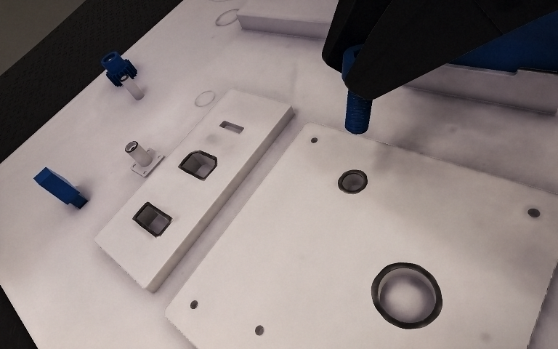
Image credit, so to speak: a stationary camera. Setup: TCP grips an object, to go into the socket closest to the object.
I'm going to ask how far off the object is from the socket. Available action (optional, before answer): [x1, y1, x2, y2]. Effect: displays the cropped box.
[280, 80, 440, 240]
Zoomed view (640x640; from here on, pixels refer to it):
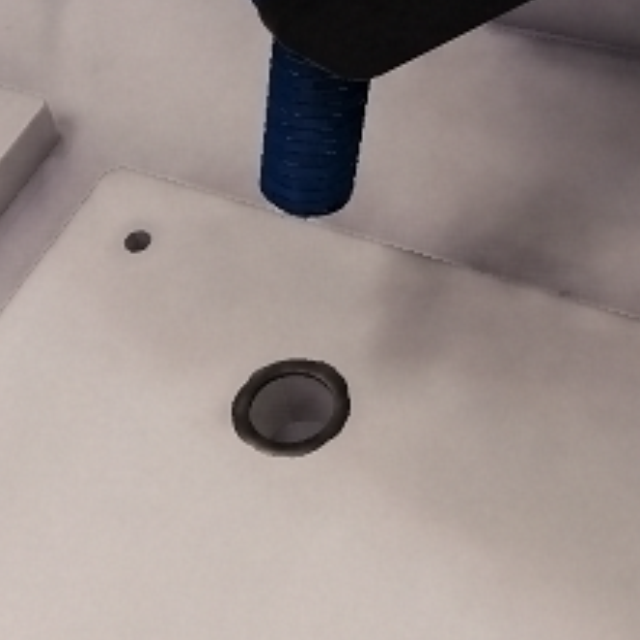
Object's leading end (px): (305, 189)
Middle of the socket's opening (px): (290, 406)
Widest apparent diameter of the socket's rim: 86 px
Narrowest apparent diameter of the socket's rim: 69 px
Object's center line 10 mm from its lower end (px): (317, 96)
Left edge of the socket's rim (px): (248, 416)
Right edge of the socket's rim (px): (333, 397)
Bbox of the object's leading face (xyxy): [259, 159, 353, 219]
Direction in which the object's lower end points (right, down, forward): [0.08, 0.67, 0.74]
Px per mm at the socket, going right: 9.6
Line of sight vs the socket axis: 34 deg
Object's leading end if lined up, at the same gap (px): (241, 220)
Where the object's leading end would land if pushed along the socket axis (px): (344, 381)

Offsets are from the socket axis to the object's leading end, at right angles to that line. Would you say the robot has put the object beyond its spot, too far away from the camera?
Yes

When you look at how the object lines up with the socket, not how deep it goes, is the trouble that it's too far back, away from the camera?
Yes

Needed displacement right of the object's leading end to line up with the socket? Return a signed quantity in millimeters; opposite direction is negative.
-6

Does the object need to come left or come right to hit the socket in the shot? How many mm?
Left, 6 mm

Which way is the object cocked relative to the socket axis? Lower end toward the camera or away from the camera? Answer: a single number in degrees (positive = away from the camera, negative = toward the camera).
-5

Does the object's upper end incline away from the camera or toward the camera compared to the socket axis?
Away
